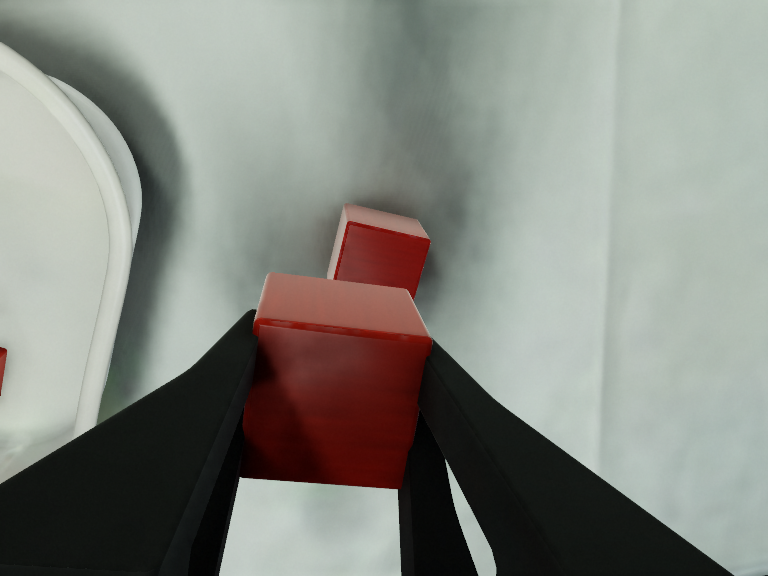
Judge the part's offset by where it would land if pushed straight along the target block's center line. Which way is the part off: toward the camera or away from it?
Toward the camera, 12.7 mm.

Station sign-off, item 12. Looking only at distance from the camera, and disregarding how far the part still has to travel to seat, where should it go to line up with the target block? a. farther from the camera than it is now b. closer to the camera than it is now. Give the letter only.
a

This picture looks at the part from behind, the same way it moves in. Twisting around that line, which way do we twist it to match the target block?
Clockwise.

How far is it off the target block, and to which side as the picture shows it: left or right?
17.1 mm to the left

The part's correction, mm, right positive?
17.1 mm

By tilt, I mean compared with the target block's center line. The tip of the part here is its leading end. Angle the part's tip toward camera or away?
toward

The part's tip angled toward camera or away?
away

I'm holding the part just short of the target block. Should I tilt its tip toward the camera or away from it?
Toward the camera.
